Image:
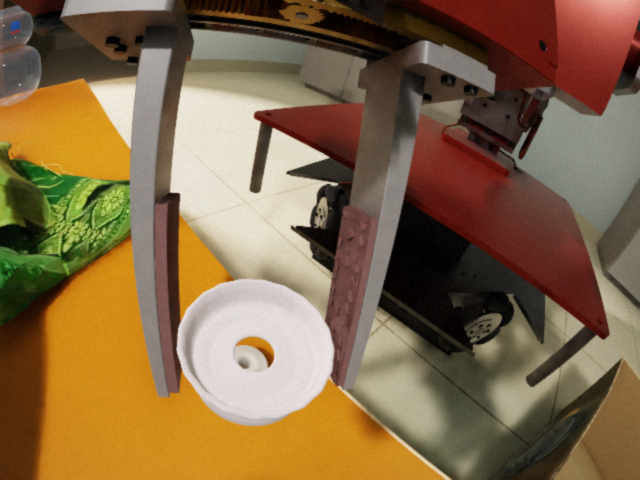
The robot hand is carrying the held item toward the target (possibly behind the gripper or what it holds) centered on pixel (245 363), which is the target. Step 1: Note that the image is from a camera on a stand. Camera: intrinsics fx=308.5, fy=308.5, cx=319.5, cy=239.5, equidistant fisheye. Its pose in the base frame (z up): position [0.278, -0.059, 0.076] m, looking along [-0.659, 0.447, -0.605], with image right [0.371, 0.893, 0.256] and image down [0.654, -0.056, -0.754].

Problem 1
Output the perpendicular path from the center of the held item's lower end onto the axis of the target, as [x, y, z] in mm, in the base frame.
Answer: [-3.7, -1.1, 0.0]
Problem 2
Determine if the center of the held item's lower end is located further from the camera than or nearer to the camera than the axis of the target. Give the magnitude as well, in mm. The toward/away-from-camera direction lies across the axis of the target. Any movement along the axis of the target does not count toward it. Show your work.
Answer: Bottom at (251, 370), target at (245, 363)
Gap along the axis ≈ 1.3 mm
Pushed straight on, it lands at (250, 371)
Its miss has a component of 7.2 px nearer to the camera
Scale that way ≈ 2.42 px/mm
Offset = 7.2 / 2.42 = 3.0 mm
Final answer: Nearer, 3.0 mm
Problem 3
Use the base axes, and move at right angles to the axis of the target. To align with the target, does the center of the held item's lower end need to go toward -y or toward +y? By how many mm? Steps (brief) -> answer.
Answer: Move to the right ≈ -2.5 mm, along [0.39, 0.92, 0.00]
Move further from the camera ≈ 3.0 mm, along [-0.92, 0.39, 0.00]
y: -2.5 × 0.92 + 3.0 × 0.39 = -1.1 mm
Final answer: -y, 1.1 mm
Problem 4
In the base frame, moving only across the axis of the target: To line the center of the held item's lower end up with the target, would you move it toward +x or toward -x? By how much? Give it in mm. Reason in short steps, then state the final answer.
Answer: Move to the right ≈ -2.5 mm, along [0.39, 0.92, 0.00]
Move further from the camera ≈ 3.0 mm, along [-0.92, 0.39, 0.00]
x: -2.5 × 0.39 + 3.0 × -0.92 = -3.7 mm
Final answer: -x, 3.7 mm
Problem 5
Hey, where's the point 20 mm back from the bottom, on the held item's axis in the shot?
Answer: (256, 345)
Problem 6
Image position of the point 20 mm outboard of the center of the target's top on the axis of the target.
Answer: (249, 334)
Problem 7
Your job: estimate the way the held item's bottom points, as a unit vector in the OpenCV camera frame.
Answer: [-0.26, 0.72, 0.65]
